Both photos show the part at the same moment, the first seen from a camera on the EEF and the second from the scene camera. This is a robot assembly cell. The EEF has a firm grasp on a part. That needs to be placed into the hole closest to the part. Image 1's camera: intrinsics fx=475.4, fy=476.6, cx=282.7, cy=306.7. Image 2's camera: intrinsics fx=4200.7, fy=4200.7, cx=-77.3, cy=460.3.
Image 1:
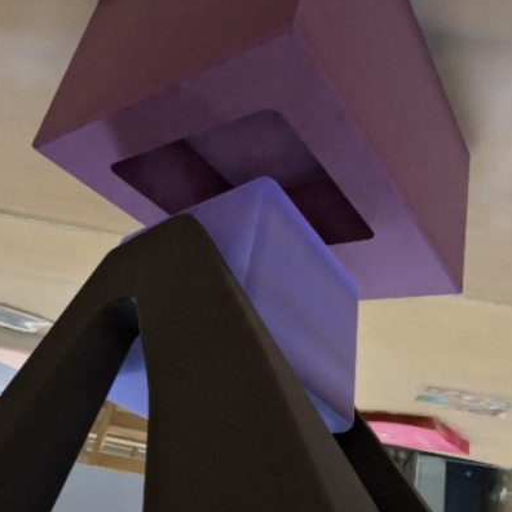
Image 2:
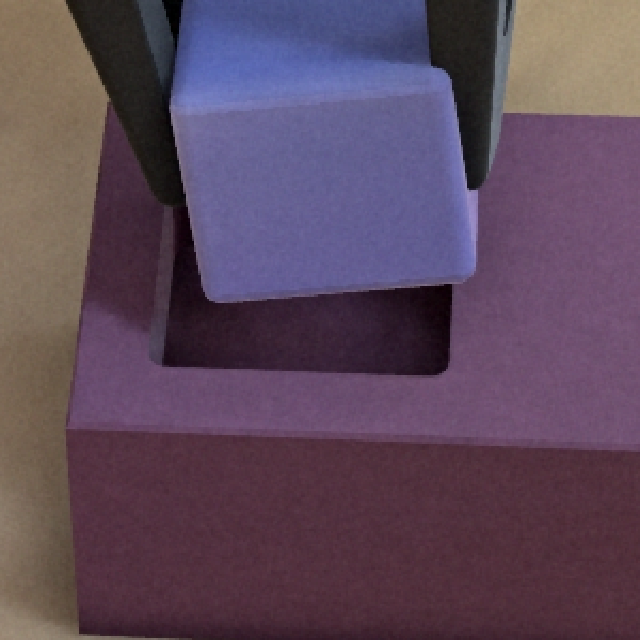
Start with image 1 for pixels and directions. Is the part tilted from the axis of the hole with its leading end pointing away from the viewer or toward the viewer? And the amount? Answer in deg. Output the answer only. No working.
12.5 degrees away
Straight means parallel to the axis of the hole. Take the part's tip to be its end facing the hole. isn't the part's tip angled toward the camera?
no
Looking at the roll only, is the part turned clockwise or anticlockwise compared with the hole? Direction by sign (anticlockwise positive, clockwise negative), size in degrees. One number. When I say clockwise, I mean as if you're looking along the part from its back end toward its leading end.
1.3
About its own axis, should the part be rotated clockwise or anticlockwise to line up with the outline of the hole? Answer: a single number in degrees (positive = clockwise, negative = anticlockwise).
1.3
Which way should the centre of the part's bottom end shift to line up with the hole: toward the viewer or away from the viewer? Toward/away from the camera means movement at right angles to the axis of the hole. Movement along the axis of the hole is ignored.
Toward
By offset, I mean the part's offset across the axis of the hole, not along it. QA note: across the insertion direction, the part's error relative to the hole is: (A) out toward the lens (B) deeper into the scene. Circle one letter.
B
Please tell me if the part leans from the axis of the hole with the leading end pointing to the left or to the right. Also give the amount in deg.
1.2 degrees left
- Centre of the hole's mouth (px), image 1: x=245, y=203
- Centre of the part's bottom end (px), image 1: x=243, y=260
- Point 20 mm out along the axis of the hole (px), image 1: x=217, y=315
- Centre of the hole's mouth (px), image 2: x=306, y=258
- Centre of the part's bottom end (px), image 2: x=345, y=216
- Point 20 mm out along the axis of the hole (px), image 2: x=305, y=124
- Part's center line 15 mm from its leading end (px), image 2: x=327, y=99
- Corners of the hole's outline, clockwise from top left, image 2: x=171, y=146, x=459, y=155, x=448, y=377, x=146, y=365
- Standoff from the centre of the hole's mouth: 8.1 mm
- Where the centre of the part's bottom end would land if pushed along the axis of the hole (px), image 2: x=345, y=269
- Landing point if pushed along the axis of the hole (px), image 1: x=253, y=218
